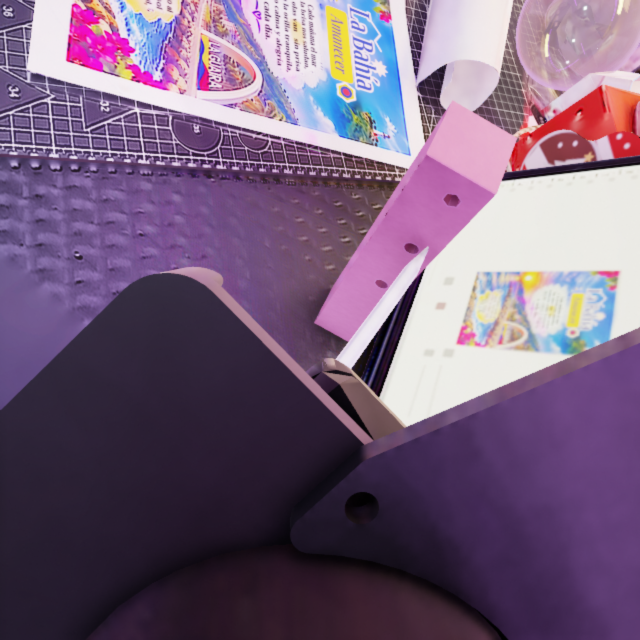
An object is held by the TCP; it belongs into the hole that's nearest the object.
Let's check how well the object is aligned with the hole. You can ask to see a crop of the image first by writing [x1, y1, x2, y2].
[390, 220, 490, 320]
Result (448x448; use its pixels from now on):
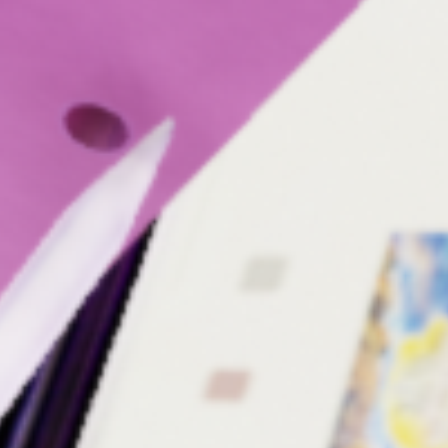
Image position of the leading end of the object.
(170, 122)
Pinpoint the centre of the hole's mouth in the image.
(96, 127)
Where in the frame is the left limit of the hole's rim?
(64, 114)
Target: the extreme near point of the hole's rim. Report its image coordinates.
(104, 107)
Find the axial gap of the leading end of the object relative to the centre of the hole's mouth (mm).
0.6
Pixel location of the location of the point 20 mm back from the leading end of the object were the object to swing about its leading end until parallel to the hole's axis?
(106, 271)
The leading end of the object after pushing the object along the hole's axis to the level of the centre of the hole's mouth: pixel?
(172, 118)
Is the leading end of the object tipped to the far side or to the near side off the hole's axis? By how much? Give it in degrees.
11° to the far side
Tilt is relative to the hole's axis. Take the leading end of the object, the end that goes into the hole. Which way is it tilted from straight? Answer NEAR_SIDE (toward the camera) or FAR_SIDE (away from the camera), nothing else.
FAR_SIDE
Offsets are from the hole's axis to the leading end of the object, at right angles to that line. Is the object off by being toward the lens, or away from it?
Toward the lens, 6.0 mm.
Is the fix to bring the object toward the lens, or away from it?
Away from the lens, 6.0 mm.
